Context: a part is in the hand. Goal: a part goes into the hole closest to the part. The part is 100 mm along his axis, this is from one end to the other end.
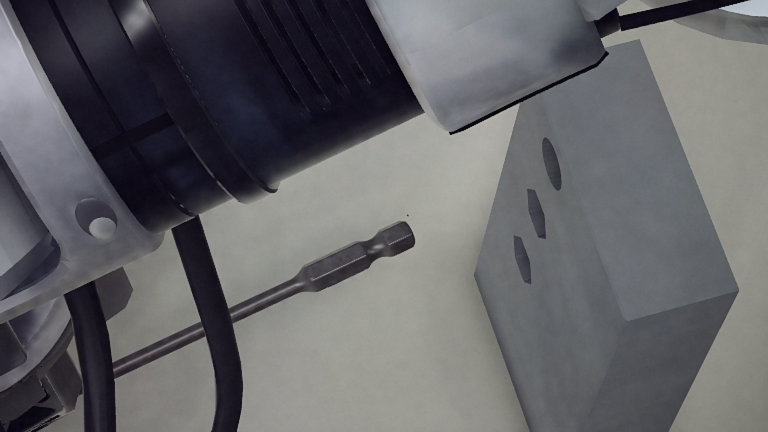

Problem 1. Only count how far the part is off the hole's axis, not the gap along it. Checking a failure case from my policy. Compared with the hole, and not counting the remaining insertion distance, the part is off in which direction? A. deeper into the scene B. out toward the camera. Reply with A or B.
B
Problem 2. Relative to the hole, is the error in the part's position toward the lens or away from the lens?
Toward the lens
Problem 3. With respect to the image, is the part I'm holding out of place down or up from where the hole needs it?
up
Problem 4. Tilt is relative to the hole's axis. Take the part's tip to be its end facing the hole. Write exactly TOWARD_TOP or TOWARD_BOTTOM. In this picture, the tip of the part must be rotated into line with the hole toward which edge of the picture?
TOWARD_BOTTOM
